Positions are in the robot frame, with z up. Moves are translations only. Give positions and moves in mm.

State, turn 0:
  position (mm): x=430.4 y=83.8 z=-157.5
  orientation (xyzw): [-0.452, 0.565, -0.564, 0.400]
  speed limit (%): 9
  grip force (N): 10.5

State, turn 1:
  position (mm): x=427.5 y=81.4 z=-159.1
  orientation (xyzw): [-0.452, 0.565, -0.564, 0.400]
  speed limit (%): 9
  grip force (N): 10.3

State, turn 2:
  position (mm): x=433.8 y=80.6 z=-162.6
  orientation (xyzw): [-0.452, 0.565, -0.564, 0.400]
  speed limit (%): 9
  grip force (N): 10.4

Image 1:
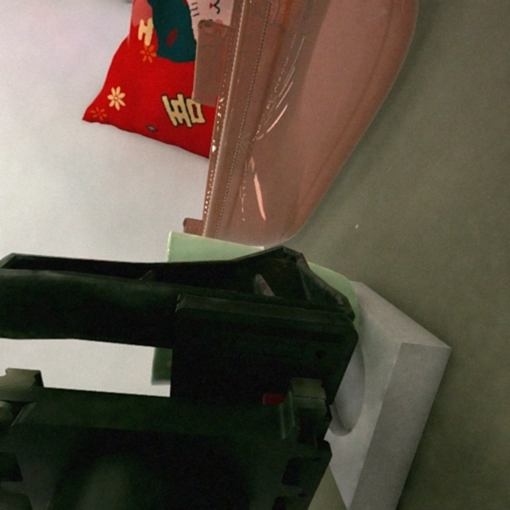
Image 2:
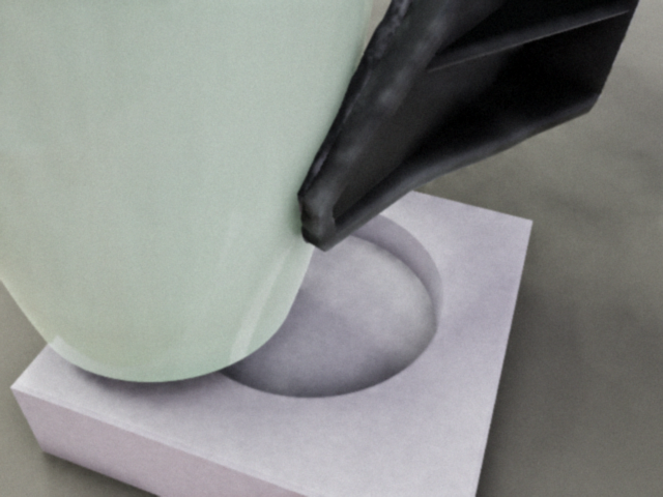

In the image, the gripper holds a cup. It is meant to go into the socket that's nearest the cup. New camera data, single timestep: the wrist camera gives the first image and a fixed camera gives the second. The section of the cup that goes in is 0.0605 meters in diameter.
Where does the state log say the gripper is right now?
x=433.8 y=80.6 z=-162.6
